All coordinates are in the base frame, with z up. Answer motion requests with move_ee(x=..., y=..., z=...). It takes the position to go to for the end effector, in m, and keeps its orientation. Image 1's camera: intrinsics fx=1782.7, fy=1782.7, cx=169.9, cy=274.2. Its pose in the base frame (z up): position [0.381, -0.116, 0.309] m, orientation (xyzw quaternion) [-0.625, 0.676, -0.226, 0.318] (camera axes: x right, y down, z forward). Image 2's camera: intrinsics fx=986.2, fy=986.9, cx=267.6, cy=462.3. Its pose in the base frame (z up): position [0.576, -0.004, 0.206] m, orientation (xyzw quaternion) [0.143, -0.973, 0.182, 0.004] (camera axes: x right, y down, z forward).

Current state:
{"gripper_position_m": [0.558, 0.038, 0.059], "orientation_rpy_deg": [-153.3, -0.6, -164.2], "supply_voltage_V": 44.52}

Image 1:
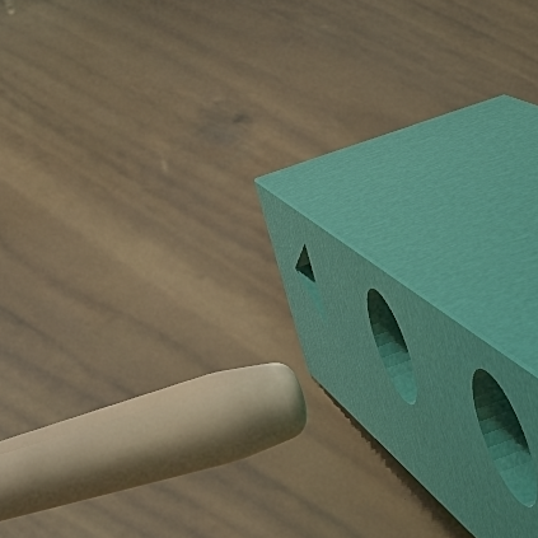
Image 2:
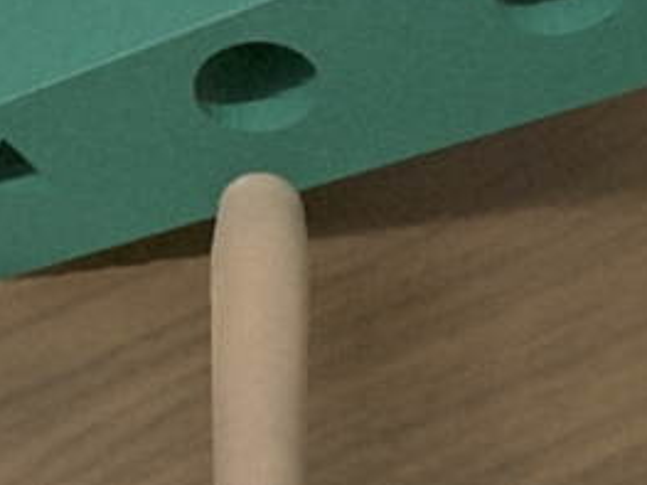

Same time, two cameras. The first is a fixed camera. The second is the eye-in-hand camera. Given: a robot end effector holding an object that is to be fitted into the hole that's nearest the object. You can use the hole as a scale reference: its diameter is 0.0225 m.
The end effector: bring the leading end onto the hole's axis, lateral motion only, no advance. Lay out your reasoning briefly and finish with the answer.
Now at [0.558, 0.038, 0.059]
Move by [0.000, 0.000, 0.004]
x: 0.558 + 0.000 = 0.558
y: 0.038 + 0.000 = 0.038
z: 0.059 + 0.004 = 0.063
=> move_ee(x=0.558, y=0.038, z=0.063)

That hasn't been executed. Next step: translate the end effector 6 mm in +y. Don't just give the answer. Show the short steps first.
Now at [0.558, 0.038, 0.059]
Move by [0.000, 0.006, 0.000]
x: 0.558 + 0.000 = 0.558
y: 0.038 + 0.006 = 0.044
z: 0.059 + 0.000 = 0.059
=> move_ee(x=0.558, y=0.044, z=0.059)
